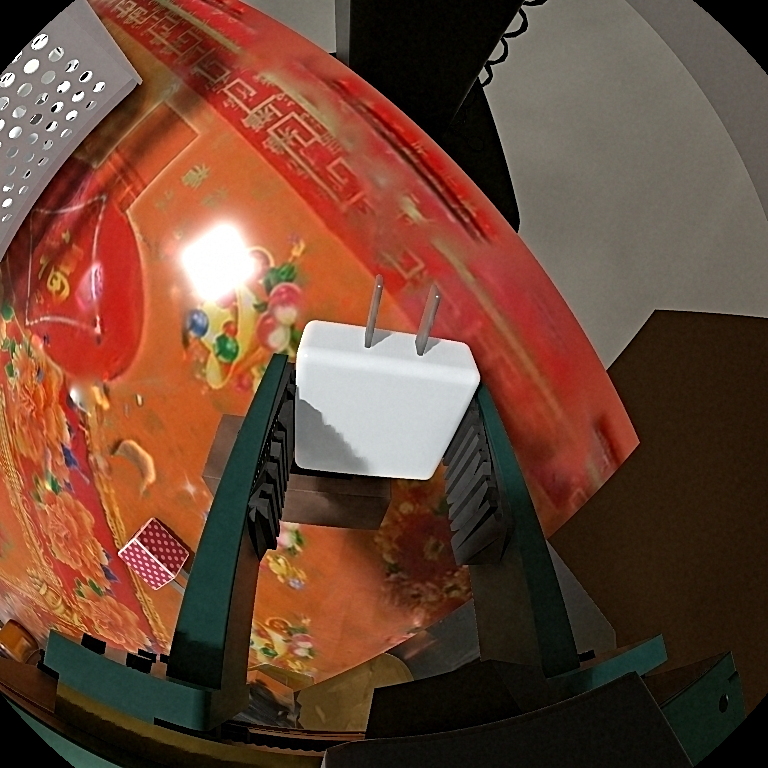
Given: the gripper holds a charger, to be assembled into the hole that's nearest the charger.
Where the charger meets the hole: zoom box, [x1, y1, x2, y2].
[140, 230, 590, 680]
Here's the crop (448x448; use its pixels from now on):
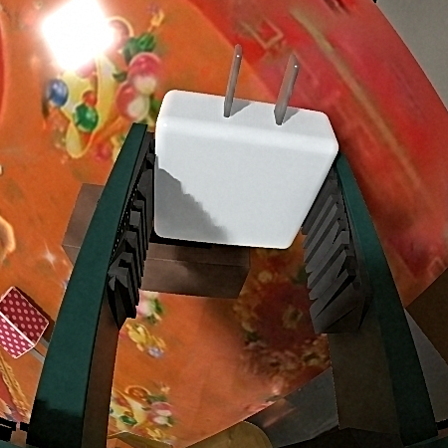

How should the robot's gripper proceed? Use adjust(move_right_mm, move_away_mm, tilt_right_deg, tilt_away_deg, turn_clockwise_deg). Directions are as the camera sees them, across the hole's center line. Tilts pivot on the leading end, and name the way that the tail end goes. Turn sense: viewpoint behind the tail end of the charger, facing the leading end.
adjust(-24.1, 5.9, -2, -5, 1)

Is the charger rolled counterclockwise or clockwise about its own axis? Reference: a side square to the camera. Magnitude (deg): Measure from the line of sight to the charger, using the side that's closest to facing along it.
Counterclockwise, 11°
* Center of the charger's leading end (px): (223, 227)
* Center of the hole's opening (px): (153, 221)
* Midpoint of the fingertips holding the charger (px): (234, 171)
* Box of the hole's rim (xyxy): [88, 194, 217, 249]
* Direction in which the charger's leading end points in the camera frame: [-0.19, 0.75, 0.64]
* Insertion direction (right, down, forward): [-0.16, 0.70, 0.70]
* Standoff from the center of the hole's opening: 8 mm
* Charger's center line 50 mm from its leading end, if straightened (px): (249, 107)
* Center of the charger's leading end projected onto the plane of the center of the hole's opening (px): (220, 239)
